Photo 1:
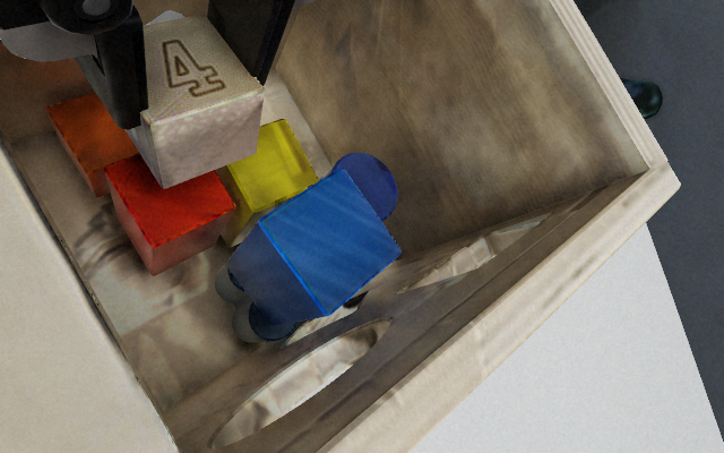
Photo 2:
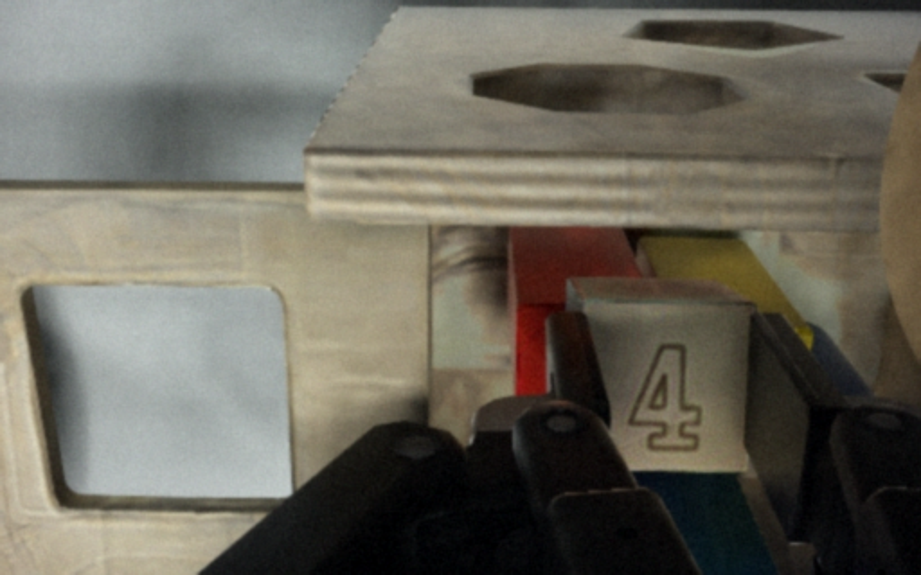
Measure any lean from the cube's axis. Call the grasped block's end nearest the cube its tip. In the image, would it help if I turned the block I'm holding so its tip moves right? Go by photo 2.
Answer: Yes
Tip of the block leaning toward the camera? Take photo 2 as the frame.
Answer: No
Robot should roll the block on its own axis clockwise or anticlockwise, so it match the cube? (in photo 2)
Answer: anticlockwise
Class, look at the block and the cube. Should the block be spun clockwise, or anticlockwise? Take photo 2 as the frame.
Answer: anticlockwise
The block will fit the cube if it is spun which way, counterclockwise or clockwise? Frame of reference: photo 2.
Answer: counterclockwise
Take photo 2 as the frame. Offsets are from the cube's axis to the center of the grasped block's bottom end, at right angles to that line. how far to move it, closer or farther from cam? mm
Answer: farther, 6 mm
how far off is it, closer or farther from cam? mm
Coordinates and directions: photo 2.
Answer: closer, 6 mm
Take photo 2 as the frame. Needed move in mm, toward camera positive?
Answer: -6 mm
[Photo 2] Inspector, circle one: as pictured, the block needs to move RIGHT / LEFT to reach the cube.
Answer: Left
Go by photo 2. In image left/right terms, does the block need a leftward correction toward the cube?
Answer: Yes
